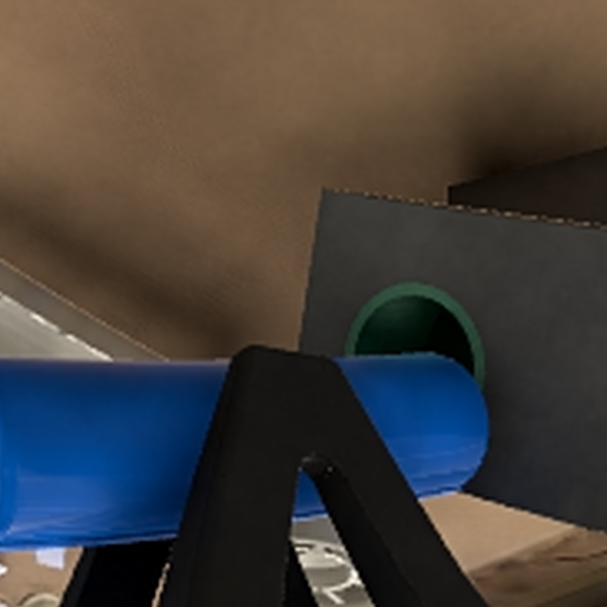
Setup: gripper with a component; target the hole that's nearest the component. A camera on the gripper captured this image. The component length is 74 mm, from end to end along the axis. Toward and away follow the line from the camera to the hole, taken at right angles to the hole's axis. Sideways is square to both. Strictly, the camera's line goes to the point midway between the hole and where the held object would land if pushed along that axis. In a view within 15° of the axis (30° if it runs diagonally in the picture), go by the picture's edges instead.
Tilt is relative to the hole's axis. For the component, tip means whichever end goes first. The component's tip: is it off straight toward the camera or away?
Toward, by 11°.
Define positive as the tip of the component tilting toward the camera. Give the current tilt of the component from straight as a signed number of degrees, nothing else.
11
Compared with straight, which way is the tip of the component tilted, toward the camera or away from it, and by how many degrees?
Toward the camera, 11°
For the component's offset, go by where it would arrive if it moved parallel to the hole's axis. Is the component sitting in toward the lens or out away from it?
in
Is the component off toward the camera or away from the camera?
toward the camera
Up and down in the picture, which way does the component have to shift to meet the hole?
Up
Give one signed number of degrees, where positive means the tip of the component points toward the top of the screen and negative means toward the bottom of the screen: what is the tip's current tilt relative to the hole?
-2
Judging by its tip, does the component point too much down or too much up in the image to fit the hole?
down
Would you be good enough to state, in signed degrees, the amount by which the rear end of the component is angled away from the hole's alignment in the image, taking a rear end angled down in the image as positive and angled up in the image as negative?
-2°
